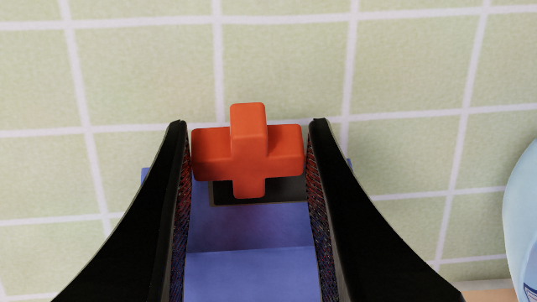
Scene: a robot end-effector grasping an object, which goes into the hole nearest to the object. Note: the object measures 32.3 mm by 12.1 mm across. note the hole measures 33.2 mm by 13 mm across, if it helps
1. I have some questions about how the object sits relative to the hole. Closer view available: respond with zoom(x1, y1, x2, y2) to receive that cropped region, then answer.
zoom(110, 40, 350, 280)
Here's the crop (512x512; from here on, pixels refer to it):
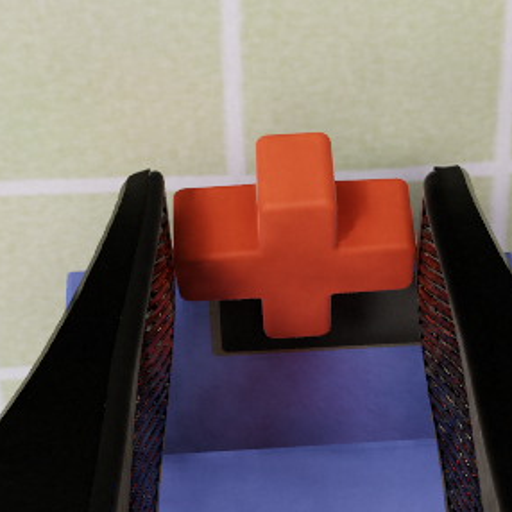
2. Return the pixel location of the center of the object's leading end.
(295, 304)
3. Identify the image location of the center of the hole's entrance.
(331, 312)
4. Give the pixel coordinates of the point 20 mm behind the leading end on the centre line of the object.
(295, 226)
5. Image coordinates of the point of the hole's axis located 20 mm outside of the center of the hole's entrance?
(338, 220)
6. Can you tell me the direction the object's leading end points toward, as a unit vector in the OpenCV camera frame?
[-0.03, 0.57, 0.82]
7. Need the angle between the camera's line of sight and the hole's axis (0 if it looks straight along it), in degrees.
39.3
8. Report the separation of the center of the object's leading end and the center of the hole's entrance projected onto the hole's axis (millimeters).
1.4
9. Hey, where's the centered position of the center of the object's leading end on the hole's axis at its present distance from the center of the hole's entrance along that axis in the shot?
(332, 306)
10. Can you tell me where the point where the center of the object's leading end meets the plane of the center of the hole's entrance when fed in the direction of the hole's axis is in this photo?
(295, 310)
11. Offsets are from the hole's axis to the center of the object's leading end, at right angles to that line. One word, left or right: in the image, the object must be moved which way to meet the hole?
right
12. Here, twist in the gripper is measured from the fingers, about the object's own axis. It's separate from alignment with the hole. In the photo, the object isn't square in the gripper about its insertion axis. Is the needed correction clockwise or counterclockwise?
Clockwise
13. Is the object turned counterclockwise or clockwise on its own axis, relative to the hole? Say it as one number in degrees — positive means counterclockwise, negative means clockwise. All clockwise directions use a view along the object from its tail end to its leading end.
-1.4
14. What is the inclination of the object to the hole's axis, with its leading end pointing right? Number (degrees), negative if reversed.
1.0
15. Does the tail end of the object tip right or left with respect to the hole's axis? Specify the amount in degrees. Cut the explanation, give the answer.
1.0° left
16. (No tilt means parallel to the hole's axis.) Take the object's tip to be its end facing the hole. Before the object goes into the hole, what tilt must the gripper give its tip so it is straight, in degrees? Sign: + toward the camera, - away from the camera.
+8.1°
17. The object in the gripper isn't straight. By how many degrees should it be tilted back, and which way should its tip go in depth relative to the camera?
8.1°, tip toward the camera
